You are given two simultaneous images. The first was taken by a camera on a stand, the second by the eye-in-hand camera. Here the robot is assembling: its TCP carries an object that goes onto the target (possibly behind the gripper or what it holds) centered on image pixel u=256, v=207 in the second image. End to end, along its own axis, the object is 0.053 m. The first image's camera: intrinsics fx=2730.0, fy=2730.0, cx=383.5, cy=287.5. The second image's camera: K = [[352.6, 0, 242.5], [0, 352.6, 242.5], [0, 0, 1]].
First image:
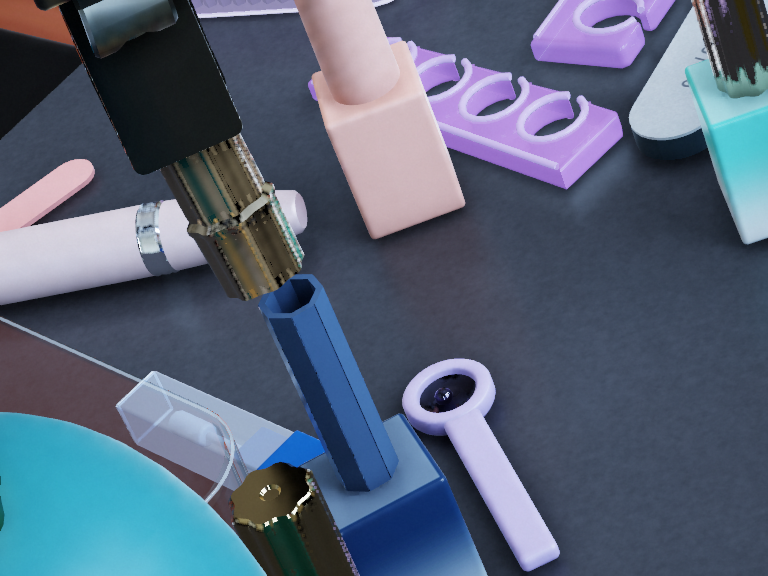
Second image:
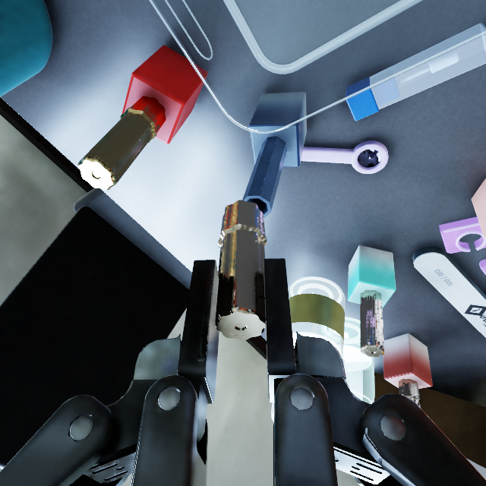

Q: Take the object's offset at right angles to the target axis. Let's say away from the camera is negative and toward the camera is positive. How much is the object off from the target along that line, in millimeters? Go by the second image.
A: +1.6 mm
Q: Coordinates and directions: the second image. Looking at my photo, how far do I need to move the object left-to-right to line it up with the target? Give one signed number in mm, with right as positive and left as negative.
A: +4.1 mm
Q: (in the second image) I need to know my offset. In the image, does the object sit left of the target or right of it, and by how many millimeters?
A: Left of it, 4.1 mm
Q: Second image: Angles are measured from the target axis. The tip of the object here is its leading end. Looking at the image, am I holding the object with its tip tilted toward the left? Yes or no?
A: Yes
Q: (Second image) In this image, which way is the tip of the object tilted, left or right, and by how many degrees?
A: Left, 11 degrees
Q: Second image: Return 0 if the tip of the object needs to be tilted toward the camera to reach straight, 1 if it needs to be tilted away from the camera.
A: 0
